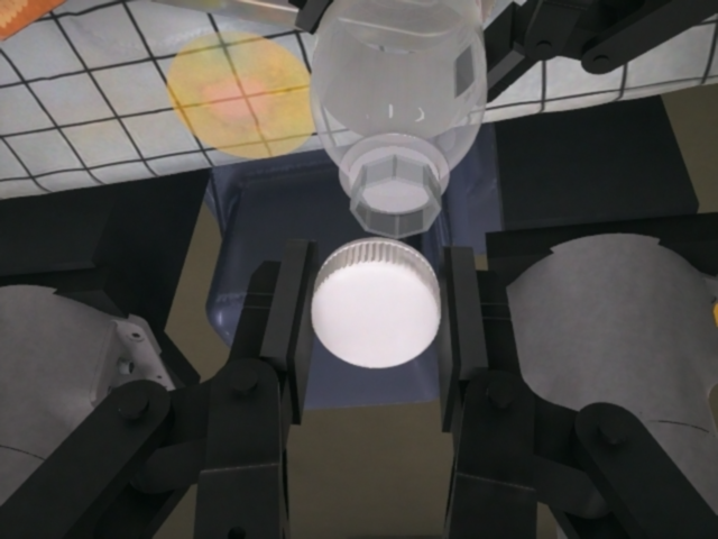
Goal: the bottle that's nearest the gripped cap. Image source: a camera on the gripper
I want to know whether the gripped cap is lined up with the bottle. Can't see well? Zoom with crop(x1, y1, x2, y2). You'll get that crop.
crop(230, 130, 510, 410)
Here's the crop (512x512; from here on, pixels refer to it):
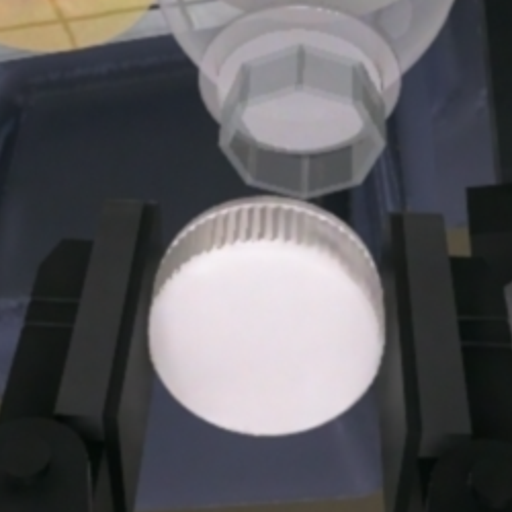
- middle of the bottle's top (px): (302, 144)
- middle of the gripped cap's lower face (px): (268, 293)
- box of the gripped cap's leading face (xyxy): [157, 194, 380, 382]
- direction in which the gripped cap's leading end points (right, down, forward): [0.06, -0.51, 0.86]
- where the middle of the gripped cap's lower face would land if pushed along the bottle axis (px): (277, 134)
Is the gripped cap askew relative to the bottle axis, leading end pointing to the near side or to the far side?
far side
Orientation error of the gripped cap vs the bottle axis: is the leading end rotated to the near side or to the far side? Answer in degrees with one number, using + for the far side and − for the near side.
21.0
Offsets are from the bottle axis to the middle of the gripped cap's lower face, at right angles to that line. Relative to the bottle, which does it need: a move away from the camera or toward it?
away
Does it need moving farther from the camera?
Yes.
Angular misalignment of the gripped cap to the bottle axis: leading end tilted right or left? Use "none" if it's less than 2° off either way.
none
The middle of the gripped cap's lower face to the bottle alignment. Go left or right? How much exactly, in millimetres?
3.7 mm right
